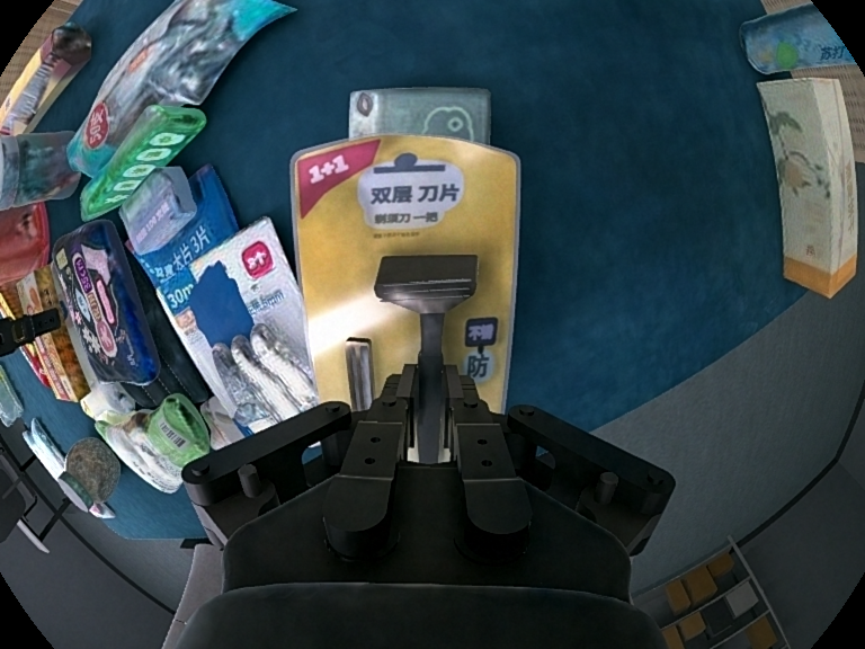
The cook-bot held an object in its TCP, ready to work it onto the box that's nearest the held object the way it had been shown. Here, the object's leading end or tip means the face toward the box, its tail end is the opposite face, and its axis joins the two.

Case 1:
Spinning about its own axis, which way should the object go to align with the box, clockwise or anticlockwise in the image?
It should go clockwise.

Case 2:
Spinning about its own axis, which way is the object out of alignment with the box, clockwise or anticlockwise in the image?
It's out anticlockwise.

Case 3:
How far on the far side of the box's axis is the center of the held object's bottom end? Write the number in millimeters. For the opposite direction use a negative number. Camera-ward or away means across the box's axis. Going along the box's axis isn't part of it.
-8.5

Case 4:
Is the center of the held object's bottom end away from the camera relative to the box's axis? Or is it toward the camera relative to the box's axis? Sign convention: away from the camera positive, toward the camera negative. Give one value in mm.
-8.5
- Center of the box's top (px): (412, 330)
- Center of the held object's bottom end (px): (408, 349)
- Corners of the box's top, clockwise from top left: (346, 87), (492, 89), (460, 488), (365, 485)
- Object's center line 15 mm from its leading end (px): (406, 364)
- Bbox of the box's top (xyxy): [346, 87, 492, 488]
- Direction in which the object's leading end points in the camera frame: [0.00, -0.38, 0.93]
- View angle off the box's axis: 24 degrees
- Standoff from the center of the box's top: 42.1 mm
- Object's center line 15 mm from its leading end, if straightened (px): (406, 365)
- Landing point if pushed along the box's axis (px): (412, 316)
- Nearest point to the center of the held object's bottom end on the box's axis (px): (408, 365)
